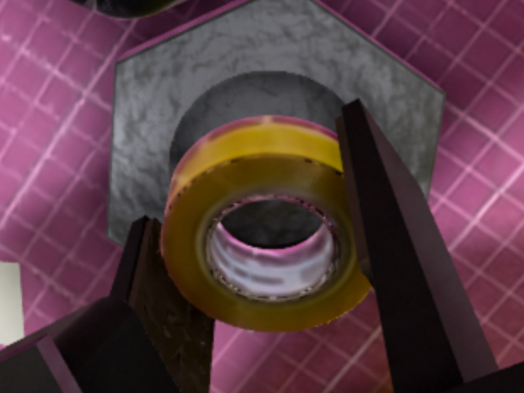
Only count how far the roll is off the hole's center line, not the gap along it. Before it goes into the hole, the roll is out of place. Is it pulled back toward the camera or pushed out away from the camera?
Pushed out
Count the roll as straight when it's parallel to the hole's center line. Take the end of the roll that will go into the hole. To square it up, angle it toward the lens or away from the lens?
Away from the lens
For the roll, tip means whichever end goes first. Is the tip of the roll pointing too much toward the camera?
Yes
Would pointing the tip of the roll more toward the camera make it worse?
Yes
